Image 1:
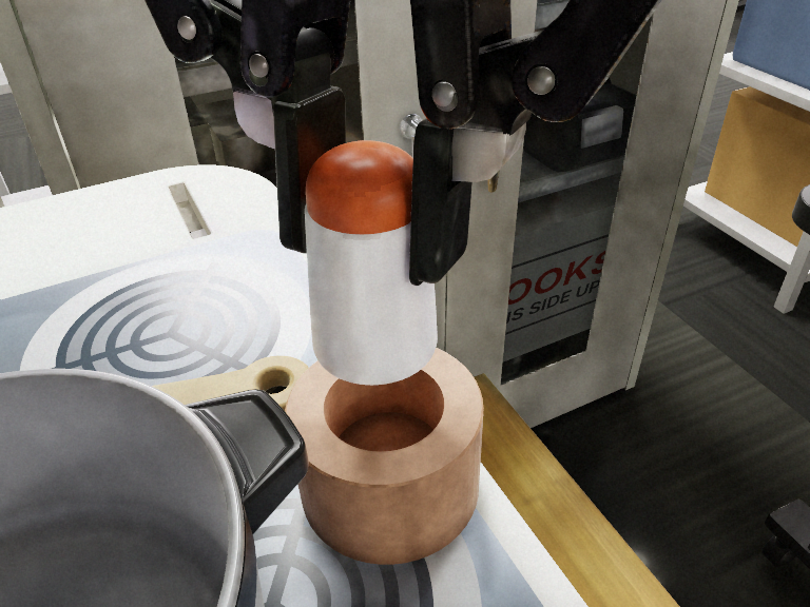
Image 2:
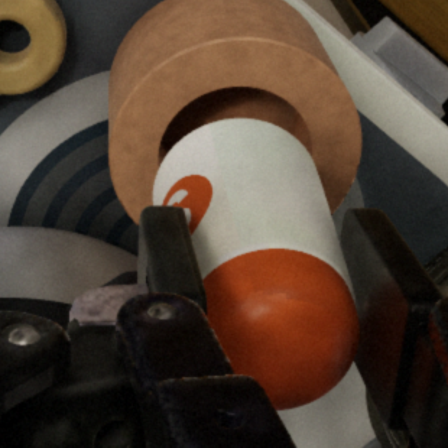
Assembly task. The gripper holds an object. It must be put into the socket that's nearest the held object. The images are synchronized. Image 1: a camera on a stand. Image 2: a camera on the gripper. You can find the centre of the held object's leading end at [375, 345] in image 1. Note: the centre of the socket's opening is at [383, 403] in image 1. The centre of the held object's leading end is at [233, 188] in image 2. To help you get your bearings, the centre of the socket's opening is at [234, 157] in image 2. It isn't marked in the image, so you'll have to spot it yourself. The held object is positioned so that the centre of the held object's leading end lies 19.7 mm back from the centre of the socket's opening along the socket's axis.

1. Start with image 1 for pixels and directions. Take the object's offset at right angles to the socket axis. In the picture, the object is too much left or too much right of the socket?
Too much left
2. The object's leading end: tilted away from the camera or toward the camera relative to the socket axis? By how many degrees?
0.4° toward
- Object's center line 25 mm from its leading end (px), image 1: [370, 272]
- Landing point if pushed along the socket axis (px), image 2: [223, 146]
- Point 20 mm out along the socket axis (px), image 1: [380, 353]
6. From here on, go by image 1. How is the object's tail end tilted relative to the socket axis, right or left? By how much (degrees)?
0.8° right
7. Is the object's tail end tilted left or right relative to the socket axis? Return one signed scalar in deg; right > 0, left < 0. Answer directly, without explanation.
0.8
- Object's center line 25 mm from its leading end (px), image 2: [251, 253]
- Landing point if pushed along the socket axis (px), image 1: [379, 394]
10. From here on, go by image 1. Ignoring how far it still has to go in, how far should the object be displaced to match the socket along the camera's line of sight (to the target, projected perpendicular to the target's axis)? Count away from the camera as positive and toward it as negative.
-3.9 mm
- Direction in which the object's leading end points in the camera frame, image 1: [0.02, 0.78, 0.62]
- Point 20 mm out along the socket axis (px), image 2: [246, 201]
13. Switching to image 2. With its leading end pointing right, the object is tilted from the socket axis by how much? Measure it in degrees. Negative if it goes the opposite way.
-0.7
